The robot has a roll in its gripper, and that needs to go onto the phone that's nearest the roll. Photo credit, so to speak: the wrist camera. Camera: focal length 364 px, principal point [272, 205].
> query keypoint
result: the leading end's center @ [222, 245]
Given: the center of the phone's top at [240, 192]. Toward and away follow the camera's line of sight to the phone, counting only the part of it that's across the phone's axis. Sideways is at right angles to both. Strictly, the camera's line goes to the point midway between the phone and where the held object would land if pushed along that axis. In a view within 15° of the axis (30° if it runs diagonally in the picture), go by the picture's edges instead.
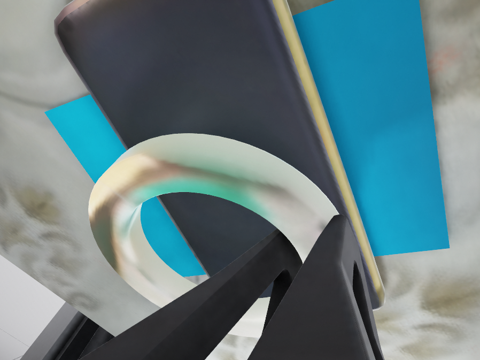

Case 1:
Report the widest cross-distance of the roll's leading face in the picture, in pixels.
260 px
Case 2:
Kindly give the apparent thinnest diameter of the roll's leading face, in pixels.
165 px
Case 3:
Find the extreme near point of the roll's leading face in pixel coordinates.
[266, 151]
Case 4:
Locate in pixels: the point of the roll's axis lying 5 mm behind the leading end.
[218, 255]
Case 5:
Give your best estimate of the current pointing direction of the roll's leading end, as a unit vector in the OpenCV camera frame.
[0.23, -0.65, 0.72]
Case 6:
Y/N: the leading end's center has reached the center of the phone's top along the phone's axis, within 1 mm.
no
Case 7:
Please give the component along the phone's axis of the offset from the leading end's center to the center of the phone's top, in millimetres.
23.8 mm
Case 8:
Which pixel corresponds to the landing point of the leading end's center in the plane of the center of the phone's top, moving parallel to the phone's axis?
[240, 206]
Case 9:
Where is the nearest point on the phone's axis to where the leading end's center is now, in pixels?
[222, 231]
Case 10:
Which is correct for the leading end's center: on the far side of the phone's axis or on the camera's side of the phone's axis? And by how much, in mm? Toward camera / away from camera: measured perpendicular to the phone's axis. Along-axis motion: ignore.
far side, 6.5 mm
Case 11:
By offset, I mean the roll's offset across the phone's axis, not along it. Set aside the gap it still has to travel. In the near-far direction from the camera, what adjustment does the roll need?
Move it nearer the camera.
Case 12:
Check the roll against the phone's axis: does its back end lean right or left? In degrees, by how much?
0°
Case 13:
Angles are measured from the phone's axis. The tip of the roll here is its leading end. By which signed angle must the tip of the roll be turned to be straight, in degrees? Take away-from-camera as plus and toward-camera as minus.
+4°
